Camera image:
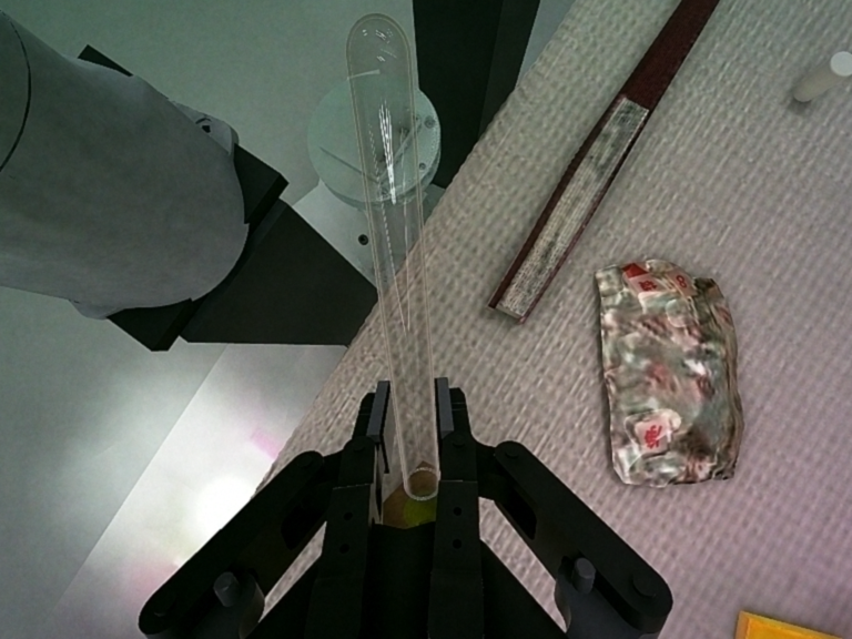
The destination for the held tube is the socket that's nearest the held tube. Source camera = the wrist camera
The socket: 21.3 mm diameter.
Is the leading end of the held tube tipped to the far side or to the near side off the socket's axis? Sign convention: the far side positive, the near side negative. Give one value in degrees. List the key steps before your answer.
If it were straight, the held tube would be seen about 43° from end-on
It's seen about 39° from end-on
Its back end leans 43 - 39 = 4° to the near side, so its leading end points to the far side
Answer: 4
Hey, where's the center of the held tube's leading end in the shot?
(422, 483)
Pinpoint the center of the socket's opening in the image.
(427, 510)
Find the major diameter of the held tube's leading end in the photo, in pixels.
38 px
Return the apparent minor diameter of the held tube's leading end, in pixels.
32 px
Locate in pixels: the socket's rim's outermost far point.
(425, 494)
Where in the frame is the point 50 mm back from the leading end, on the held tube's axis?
(415, 412)
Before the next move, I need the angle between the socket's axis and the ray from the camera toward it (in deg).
40°
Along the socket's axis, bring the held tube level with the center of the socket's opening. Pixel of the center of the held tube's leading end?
(425, 507)
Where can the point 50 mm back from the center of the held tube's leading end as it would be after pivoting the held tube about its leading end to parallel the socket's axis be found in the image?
(414, 407)
